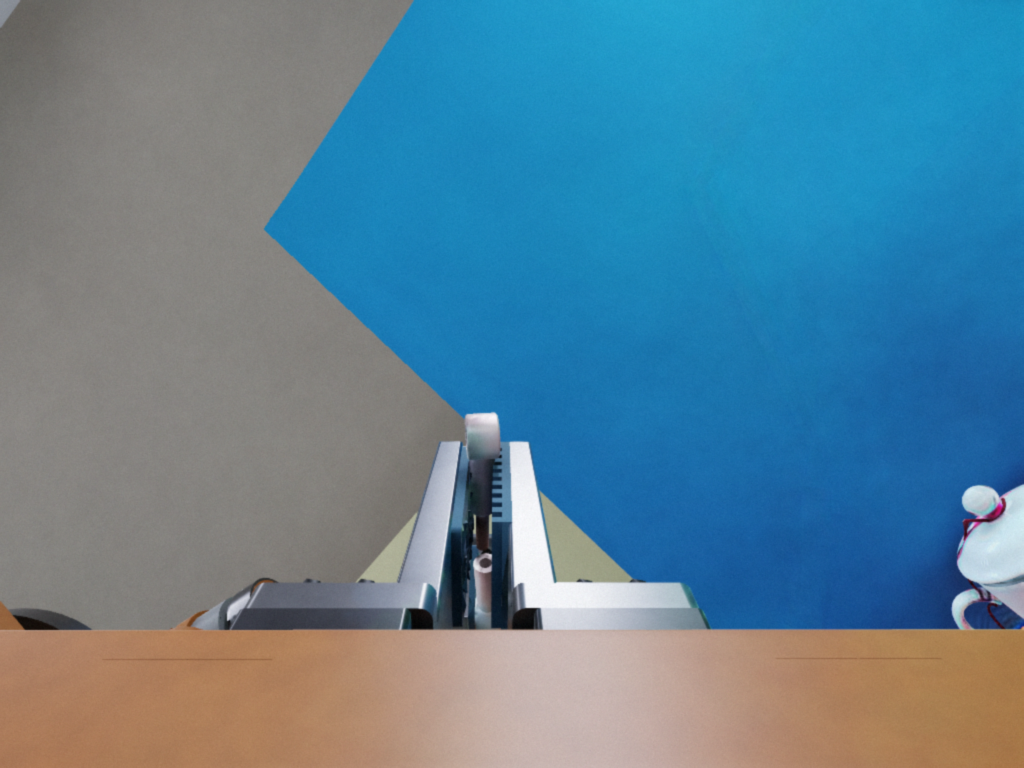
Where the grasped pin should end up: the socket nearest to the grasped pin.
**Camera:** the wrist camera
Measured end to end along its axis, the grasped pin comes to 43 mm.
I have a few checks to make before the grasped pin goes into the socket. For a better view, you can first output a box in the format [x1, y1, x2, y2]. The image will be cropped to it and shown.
[390, 470, 540, 620]
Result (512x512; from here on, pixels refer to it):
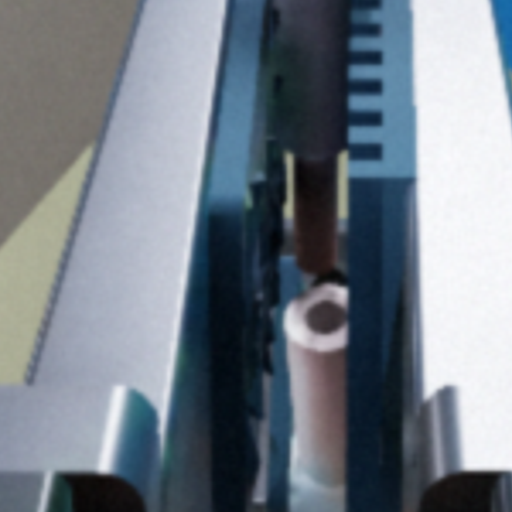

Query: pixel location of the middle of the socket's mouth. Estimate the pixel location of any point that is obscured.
(325, 318)

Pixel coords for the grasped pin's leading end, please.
(315, 261)

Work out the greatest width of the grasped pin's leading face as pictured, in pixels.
43

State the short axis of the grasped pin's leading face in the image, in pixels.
33

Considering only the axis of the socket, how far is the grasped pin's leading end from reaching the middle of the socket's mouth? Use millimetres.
9.4 mm

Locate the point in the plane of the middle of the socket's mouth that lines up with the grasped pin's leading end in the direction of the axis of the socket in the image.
(315, 336)

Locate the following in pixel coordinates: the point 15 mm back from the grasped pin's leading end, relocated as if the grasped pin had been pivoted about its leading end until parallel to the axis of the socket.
(316, 129)

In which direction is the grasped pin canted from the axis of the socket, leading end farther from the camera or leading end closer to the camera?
Closer

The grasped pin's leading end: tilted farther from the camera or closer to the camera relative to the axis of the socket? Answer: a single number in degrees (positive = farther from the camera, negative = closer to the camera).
-2

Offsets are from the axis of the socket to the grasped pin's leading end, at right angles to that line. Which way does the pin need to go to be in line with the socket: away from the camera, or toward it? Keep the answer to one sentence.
It needs to go away from the camera.

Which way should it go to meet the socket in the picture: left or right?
Right

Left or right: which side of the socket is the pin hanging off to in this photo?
left
